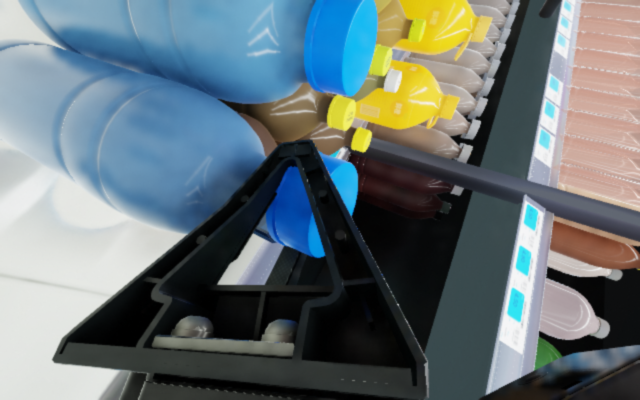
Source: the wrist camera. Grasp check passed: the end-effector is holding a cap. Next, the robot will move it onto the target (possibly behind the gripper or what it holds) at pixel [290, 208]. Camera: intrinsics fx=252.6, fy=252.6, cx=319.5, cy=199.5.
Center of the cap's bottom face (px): x=300, y=197
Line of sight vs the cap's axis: 59.5 deg
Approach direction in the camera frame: [-0.87, -0.36, 0.33]
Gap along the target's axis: 5.6 mm
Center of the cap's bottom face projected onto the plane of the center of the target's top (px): x=289, y=193
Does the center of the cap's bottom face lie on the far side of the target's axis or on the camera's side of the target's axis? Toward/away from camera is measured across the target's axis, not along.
Camera's side
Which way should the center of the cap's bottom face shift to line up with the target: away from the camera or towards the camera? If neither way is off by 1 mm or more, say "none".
Away
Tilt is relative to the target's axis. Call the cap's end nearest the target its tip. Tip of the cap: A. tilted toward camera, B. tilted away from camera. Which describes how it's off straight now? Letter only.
B
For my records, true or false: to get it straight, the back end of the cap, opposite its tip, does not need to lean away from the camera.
False
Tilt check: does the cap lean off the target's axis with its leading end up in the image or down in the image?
Down
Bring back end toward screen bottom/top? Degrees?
Toward screen bottom, 1.8°
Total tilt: 7.4 deg
